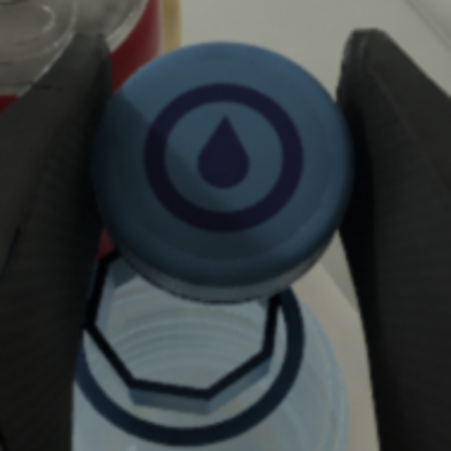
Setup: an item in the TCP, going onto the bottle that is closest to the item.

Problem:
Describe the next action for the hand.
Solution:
Swing the item's top 11 degrees away from the camera, pivoting on its bottom. Shift the item 4.6 mm left and 14.4 mm toward the camera. Then push it straight on.
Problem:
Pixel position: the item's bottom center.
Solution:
(220, 187)
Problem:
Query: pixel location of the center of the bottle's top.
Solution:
(182, 307)
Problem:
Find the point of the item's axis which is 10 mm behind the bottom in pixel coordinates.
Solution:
(222, 164)
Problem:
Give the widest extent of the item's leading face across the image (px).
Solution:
244
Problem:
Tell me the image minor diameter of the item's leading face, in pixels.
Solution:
228
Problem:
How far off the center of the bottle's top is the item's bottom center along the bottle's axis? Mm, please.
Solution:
6.3 mm
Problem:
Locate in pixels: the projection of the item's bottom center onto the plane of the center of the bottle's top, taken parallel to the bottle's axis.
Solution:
(219, 207)
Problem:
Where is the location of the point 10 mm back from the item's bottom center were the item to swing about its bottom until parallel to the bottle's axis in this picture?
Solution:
(222, 149)
